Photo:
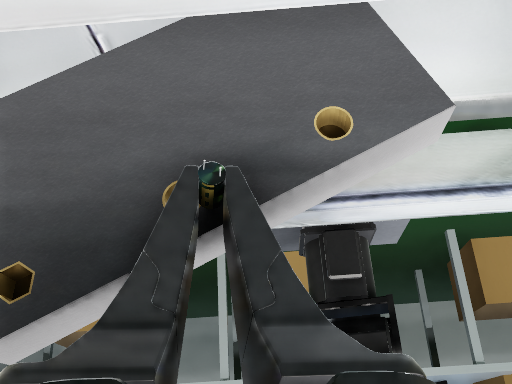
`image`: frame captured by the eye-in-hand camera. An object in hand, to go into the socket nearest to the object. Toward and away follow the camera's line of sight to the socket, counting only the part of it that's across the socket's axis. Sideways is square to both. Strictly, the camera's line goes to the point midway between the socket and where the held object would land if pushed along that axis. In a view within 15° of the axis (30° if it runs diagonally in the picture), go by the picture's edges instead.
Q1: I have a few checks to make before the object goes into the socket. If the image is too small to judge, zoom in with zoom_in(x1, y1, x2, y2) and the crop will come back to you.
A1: zoom_in(100, 100, 280, 280)
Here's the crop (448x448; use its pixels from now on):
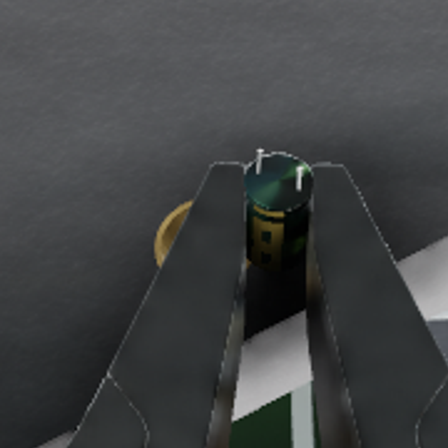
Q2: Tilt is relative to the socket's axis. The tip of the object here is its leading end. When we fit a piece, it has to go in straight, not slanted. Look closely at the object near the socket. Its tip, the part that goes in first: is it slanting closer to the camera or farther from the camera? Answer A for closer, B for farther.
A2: A
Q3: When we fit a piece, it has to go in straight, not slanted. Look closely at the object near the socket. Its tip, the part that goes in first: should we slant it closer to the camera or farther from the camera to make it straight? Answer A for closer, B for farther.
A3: B
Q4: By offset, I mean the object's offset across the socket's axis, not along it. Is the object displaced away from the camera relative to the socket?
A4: No
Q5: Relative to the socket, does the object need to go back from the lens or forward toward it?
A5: Back from the lens, 5.3 mm.
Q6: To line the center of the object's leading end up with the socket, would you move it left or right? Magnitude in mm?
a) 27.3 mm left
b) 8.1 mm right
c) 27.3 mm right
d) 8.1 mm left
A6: d
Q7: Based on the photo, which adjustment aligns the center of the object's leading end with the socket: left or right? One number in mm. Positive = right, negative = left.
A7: -8.1
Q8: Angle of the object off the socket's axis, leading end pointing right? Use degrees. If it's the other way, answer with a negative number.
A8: -11.3
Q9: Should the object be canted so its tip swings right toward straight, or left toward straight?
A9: Right
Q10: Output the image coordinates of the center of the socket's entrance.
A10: (205, 245)
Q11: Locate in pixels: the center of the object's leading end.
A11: (275, 245)
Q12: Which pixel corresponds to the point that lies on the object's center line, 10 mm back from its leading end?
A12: (277, 197)
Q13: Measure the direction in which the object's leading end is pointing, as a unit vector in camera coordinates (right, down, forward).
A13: [-0.10, 0.57, 0.82]
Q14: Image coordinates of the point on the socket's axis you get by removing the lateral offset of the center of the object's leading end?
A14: (199, 231)
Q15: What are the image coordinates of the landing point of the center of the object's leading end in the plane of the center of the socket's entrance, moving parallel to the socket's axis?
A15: (279, 258)
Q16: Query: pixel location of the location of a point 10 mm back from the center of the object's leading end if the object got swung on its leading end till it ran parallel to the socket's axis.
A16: (264, 210)
